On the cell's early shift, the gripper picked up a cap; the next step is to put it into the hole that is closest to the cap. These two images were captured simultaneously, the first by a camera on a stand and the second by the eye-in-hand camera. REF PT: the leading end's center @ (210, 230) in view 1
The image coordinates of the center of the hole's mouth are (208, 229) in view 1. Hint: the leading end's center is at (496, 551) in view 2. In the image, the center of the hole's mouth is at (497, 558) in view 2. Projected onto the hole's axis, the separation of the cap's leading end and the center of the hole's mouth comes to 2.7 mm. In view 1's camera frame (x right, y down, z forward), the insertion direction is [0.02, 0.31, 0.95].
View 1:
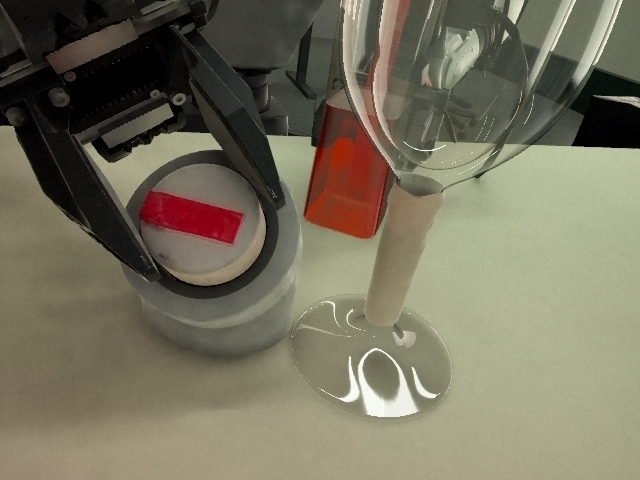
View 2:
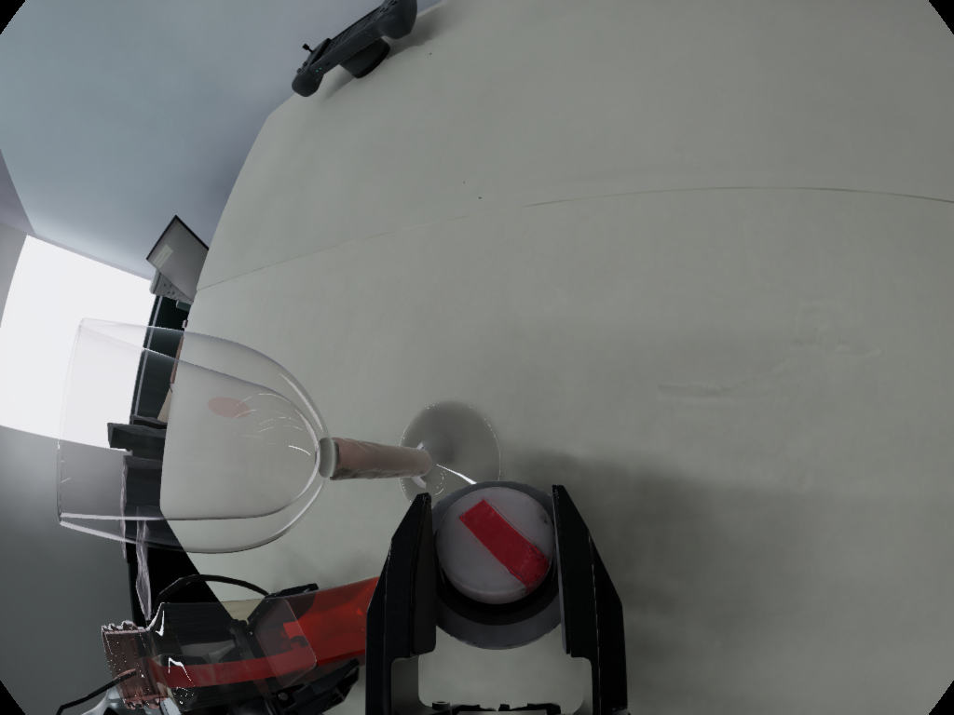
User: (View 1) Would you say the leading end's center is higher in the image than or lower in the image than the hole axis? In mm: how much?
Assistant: 1.4 mm lower
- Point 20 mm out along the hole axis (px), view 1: (192, 208)
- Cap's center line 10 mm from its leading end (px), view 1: (203, 220)
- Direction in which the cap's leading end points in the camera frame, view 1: [-0.01, 0.31, 0.95]
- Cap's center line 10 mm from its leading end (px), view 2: (495, 542)
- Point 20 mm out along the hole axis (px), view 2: (496, 540)
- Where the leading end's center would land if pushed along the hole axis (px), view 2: (496, 553)
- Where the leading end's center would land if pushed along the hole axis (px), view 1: (211, 233)
